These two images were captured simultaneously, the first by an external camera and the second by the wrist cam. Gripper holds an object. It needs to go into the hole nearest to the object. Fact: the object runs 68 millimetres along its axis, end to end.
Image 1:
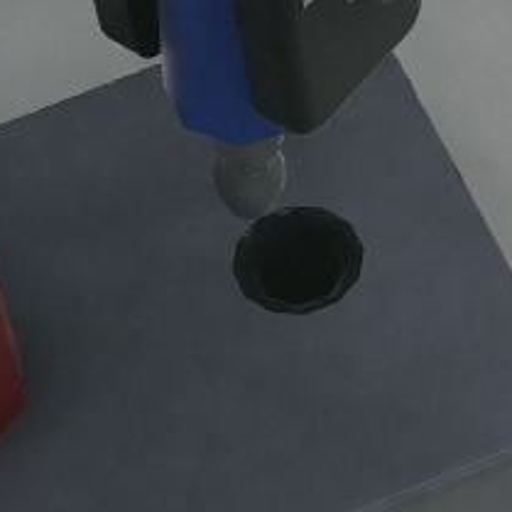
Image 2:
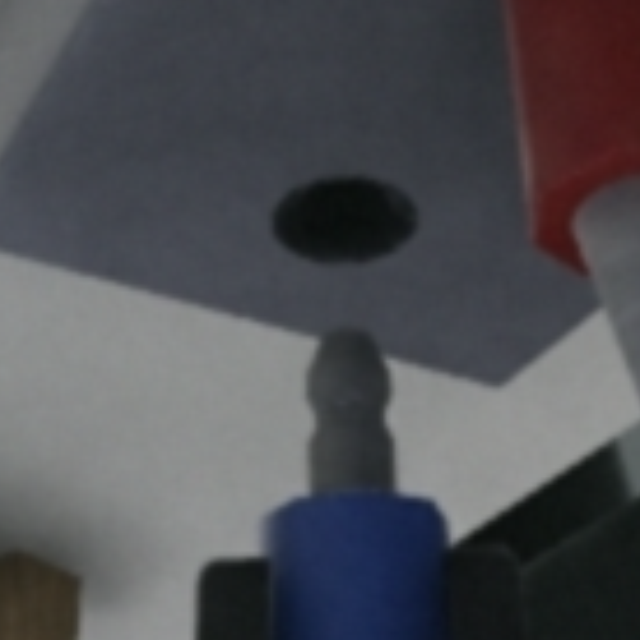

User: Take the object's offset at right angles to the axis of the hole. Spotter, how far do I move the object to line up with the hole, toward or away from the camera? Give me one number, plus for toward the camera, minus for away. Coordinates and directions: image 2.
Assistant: -5.9 mm
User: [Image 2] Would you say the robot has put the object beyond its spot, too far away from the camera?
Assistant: No
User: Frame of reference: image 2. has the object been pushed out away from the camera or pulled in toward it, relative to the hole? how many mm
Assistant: pulled in toward the camera, 5.9 mm
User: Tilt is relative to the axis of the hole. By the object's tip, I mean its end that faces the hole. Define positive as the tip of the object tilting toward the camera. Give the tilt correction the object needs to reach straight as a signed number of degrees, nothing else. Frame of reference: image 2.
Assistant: -8.3
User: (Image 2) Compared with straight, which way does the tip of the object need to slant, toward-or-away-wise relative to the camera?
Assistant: Away from the camera
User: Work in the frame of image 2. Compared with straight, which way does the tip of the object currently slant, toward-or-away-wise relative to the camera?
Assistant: Toward the camera
